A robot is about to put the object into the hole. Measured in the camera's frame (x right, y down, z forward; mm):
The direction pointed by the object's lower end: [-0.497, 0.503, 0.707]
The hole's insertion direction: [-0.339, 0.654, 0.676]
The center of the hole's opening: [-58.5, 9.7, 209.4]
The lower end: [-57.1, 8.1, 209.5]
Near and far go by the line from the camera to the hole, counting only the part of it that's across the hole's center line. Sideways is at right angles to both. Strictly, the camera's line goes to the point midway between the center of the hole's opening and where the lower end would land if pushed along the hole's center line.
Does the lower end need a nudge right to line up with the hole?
No
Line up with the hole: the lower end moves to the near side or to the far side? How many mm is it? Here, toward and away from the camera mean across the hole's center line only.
Near side, 1.2 mm
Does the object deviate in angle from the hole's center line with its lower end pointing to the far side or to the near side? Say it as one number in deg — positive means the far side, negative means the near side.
8
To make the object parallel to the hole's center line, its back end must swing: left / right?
Left
